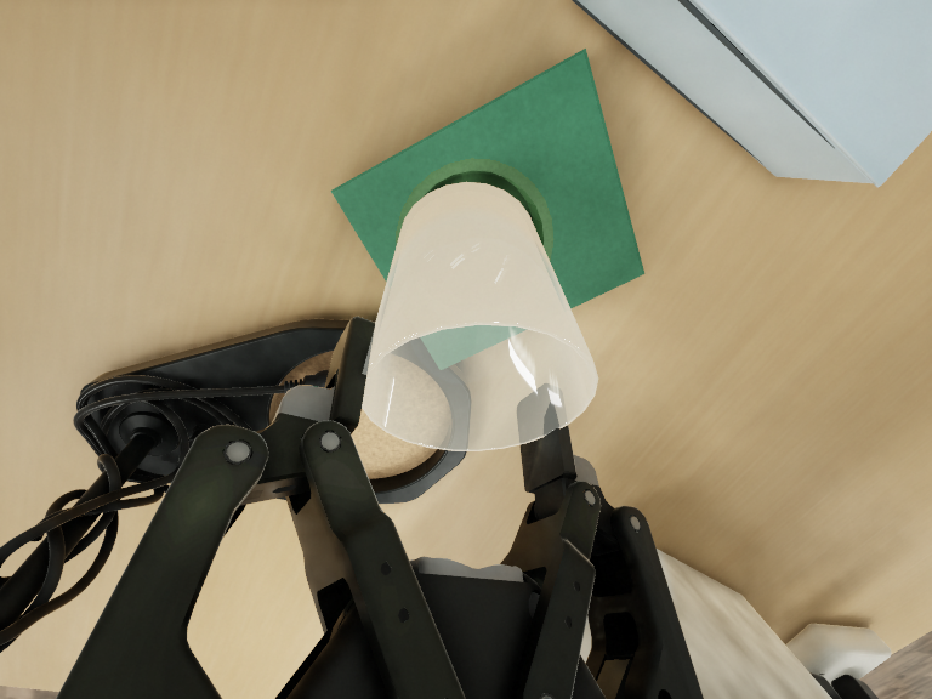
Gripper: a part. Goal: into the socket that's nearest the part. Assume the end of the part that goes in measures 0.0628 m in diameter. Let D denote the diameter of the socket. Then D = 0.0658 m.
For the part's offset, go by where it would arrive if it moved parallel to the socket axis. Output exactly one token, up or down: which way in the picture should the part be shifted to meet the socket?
down
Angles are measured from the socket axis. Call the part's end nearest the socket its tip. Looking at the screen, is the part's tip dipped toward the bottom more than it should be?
No
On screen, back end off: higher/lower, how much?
Lower, 24°
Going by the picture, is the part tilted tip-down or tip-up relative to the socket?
tip-up
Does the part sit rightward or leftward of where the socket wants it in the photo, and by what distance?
Leftward, 5 mm
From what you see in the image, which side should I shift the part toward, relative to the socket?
The right
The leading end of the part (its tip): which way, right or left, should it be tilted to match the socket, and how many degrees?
Left, 3°
